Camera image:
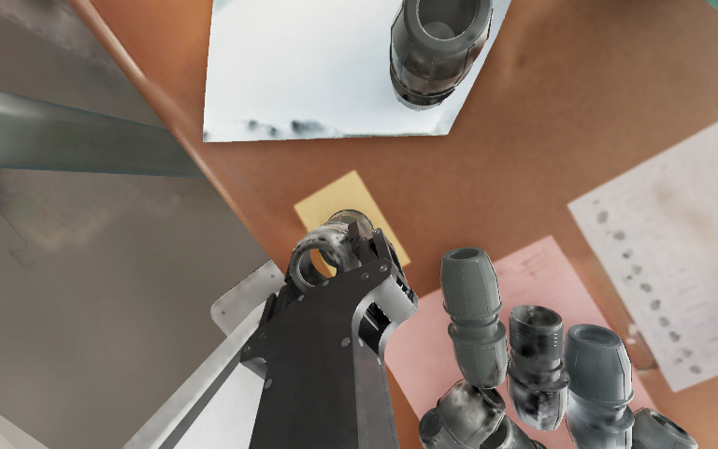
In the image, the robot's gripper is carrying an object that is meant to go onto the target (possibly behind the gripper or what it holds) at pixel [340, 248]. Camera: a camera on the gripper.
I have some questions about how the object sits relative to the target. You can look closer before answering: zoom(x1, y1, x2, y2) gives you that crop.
zoom(270, 210, 370, 310)
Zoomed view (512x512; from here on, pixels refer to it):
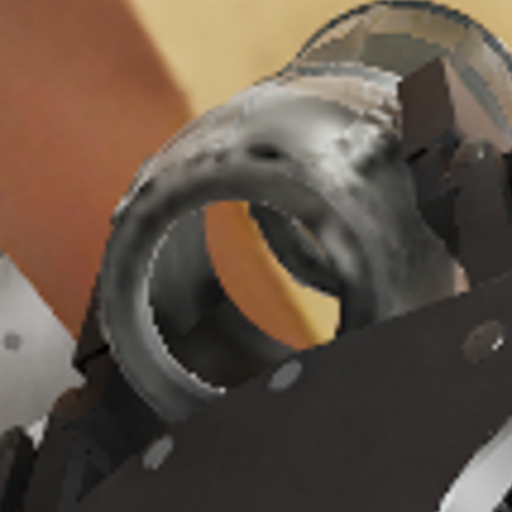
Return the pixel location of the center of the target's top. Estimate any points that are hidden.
[360, 198]
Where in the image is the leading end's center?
[336, 222]
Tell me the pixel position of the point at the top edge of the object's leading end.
[338, 62]
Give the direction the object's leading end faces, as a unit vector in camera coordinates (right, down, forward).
[0.16, -0.10, 0.98]
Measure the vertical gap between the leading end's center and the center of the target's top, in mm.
7
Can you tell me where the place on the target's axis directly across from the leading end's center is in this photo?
[351, 212]
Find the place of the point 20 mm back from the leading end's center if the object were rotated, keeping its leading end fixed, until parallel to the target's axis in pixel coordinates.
[306, 269]
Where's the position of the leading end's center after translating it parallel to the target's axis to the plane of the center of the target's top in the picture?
[345, 208]
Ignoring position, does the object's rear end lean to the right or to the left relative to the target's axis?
left
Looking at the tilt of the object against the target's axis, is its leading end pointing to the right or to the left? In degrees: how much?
3° right
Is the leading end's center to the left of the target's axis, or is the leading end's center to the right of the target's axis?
left
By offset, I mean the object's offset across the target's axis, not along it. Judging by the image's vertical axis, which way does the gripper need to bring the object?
Up
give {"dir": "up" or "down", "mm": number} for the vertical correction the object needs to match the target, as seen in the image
{"dir": "up", "mm": 2}
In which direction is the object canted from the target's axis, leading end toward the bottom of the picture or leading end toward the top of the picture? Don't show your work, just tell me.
down
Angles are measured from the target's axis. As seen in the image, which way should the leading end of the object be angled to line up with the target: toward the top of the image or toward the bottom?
top
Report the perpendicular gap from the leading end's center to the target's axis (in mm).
3
